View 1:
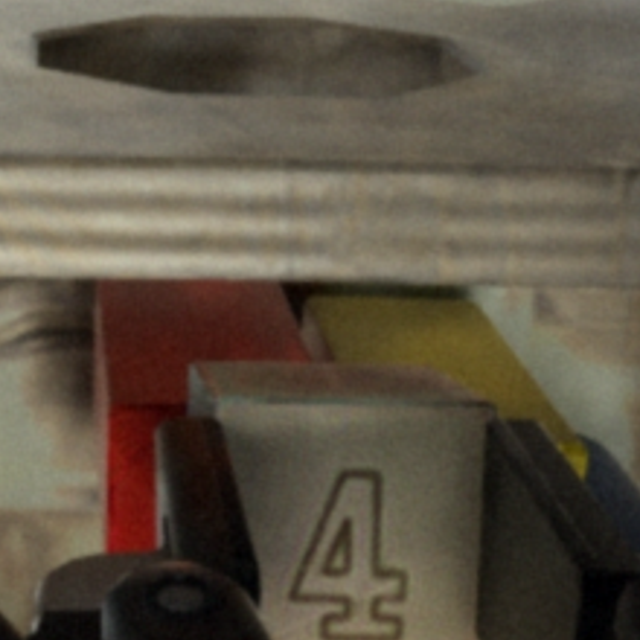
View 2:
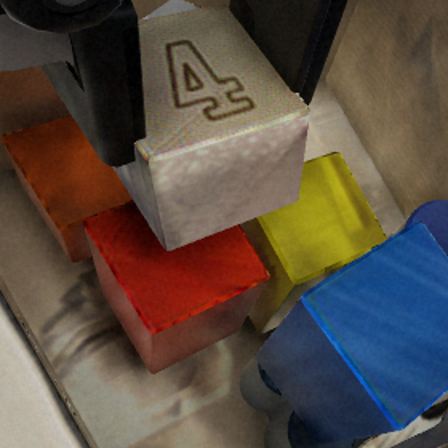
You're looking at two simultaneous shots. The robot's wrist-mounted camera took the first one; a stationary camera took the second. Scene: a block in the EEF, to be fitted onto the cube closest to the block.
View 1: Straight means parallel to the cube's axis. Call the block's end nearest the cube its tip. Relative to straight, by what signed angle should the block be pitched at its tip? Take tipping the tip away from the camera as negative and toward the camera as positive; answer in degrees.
+13°

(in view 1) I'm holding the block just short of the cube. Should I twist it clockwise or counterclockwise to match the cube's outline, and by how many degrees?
Counterclockwise, 2 degrees.

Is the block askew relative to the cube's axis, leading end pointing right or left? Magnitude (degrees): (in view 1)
Left, 4°

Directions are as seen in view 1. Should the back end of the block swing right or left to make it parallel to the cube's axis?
Left

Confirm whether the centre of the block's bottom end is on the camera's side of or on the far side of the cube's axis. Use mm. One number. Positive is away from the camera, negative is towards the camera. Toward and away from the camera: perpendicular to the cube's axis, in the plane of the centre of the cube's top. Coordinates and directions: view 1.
-6.4

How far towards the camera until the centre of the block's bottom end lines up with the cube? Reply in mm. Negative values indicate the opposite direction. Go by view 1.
-6.4

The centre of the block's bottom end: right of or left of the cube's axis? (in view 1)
Right

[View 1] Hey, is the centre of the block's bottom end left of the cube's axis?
No
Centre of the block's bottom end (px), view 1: (306, 482)
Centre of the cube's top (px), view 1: (218, 507)
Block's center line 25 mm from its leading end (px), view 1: (344, 532)
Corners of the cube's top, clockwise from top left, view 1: (107, 405), (337, 403), (324, 603), (106, 604)
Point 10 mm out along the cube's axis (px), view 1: (226, 543)
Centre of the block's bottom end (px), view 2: (202, 174)
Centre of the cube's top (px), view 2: (181, 249)
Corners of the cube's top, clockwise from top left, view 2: (78, 218), (209, 171), (273, 277), (150, 336)
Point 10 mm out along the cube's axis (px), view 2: (183, 232)
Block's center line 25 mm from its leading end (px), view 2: (193, 83)
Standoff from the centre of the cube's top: 12.2 mm
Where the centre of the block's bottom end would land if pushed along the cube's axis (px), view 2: (198, 198)
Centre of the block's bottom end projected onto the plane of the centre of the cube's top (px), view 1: (292, 440)
